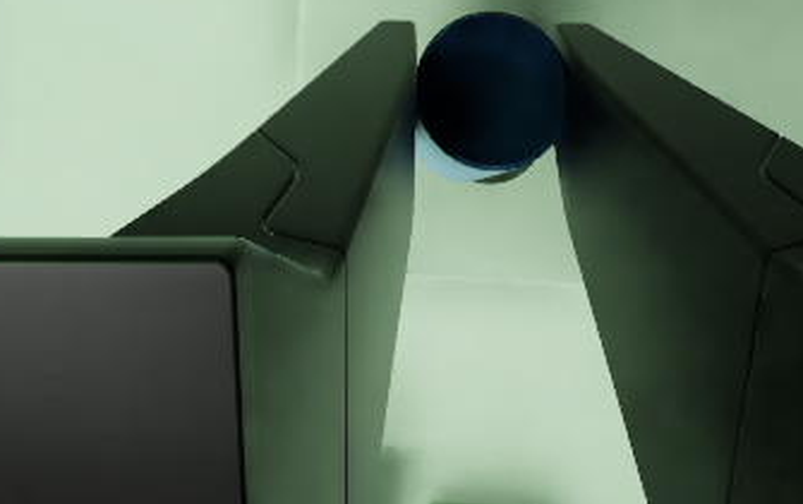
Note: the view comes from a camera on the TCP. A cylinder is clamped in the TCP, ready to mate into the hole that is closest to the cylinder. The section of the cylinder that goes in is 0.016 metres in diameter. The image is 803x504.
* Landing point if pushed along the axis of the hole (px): (461, 114)
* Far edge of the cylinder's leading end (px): (467, 182)
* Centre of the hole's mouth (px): (489, 131)
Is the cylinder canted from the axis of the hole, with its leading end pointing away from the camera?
Yes
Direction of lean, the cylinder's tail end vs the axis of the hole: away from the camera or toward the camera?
Toward
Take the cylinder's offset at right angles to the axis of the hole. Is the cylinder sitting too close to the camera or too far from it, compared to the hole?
Too close
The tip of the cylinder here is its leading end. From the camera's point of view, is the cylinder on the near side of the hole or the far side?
The near side.
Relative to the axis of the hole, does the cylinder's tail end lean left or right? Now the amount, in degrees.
Right, 4.8 deg
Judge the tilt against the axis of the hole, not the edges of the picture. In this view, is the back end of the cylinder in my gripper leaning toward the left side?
No
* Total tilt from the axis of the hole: 24.7 deg
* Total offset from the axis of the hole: 0.52 cm
